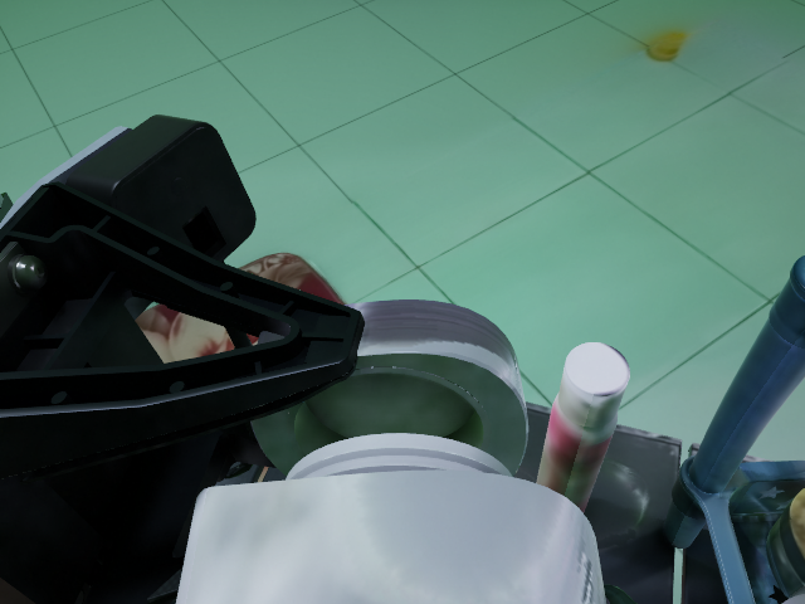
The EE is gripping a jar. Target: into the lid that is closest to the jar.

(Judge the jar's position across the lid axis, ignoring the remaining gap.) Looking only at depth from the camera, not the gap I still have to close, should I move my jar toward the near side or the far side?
Toward the far side.
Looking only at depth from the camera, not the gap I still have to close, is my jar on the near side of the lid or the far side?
It's on the near side.
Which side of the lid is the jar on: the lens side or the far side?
the lens side
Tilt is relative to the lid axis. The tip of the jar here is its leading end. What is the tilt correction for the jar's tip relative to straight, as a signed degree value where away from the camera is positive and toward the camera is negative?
+3°
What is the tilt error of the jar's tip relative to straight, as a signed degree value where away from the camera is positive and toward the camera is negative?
-3°
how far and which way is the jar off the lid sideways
3 mm right
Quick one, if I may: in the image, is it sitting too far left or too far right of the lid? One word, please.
right
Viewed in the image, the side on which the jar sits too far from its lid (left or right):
Right
